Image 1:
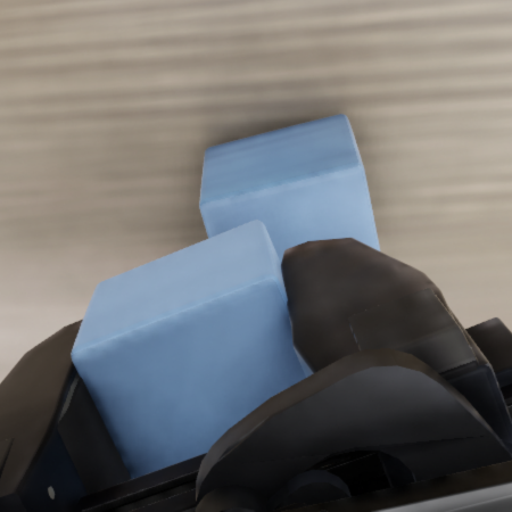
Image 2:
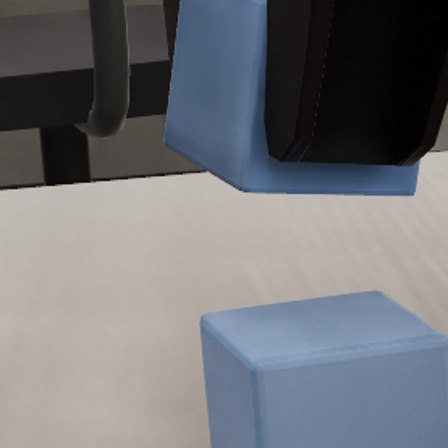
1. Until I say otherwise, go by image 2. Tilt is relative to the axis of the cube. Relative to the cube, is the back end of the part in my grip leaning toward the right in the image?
Yes
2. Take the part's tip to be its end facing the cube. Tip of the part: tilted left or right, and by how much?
Left by 11°
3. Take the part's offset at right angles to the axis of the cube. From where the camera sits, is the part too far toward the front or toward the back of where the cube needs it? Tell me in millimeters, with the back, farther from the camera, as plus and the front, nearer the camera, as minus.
+15.0 mm
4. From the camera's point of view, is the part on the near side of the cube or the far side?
The far side.
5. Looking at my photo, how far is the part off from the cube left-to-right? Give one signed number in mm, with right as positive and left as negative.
-3.5 mm
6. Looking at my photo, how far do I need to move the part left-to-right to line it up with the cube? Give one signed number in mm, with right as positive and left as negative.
+3.5 mm
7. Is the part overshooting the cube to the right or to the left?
left
